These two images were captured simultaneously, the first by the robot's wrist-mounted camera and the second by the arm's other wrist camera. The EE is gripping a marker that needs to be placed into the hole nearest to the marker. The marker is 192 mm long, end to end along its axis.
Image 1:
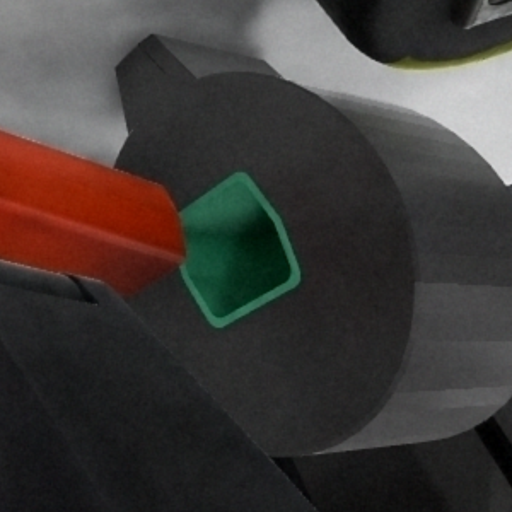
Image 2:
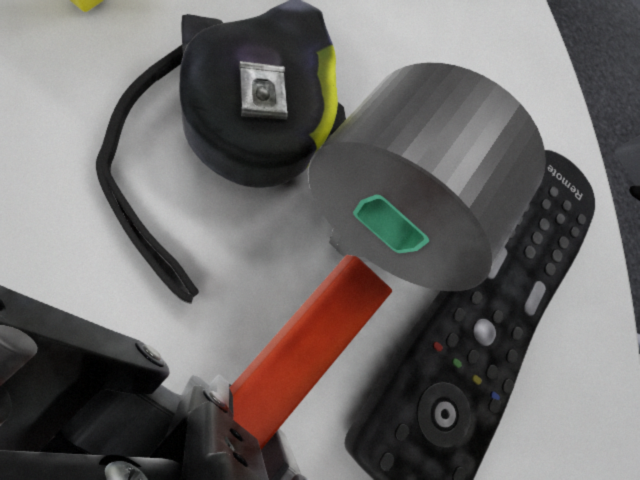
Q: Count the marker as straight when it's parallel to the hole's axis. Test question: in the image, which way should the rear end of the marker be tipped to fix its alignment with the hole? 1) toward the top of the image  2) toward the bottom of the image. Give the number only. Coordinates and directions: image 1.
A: 2
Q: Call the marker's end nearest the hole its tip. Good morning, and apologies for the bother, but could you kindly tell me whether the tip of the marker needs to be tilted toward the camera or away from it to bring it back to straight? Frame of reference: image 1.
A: Away
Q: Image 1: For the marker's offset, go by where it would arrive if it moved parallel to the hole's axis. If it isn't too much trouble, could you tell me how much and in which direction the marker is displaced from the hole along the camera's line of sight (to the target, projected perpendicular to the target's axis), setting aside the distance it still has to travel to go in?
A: 6 mm away from the camera
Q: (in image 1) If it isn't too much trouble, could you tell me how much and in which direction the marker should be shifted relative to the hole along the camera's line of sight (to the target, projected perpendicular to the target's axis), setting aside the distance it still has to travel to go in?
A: 6 mm toward the camera
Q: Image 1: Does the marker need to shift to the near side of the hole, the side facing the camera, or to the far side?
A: near
